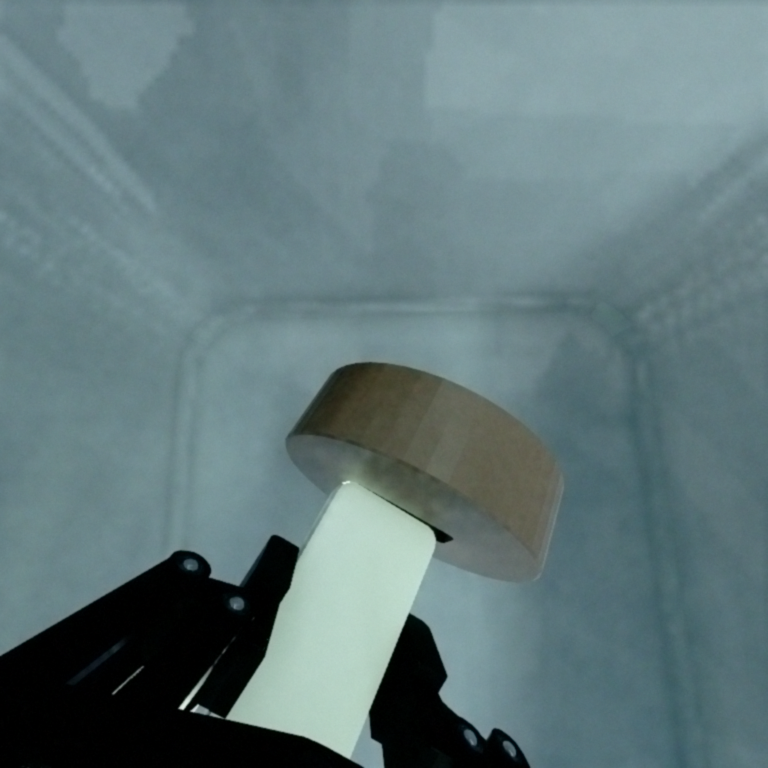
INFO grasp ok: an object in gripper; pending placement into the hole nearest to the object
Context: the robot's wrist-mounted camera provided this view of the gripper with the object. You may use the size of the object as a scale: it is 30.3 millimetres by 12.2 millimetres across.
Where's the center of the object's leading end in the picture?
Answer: (388, 506)

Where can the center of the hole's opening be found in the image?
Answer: (399, 513)

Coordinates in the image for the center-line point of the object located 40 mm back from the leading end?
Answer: (309, 667)

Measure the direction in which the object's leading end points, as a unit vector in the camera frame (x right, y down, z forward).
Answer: [0.45, -0.76, 0.47]

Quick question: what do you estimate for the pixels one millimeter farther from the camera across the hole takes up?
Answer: 0.8

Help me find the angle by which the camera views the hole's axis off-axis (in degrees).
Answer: 76.8°

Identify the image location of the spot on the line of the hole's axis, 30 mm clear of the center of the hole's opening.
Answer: (346, 624)

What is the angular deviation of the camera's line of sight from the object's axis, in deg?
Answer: 77.4°

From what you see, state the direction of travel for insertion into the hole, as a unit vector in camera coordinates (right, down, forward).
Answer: [0.45, -0.75, 0.48]

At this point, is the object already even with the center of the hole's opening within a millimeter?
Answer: Yes

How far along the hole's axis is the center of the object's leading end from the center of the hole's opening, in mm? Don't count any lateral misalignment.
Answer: 0.8 mm

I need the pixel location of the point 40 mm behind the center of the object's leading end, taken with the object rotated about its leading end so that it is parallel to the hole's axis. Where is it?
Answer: (308, 667)

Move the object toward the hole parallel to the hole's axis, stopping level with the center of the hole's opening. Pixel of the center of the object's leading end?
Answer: (389, 503)

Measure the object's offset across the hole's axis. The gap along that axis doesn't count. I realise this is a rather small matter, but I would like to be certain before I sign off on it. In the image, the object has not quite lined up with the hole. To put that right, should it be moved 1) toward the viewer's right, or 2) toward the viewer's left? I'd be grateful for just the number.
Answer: 1

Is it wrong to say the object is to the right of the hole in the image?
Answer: Yes

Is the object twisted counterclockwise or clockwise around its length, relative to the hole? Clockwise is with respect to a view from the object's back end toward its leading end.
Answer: Clockwise

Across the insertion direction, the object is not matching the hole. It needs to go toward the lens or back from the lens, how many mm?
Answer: Back from the lens, 5.0 mm.

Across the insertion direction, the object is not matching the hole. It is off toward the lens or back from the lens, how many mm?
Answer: Toward the lens, 5.0 mm.

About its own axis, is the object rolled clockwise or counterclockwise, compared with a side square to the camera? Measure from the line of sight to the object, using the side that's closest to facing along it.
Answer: Clockwise

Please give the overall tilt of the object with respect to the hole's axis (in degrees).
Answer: 0.8°
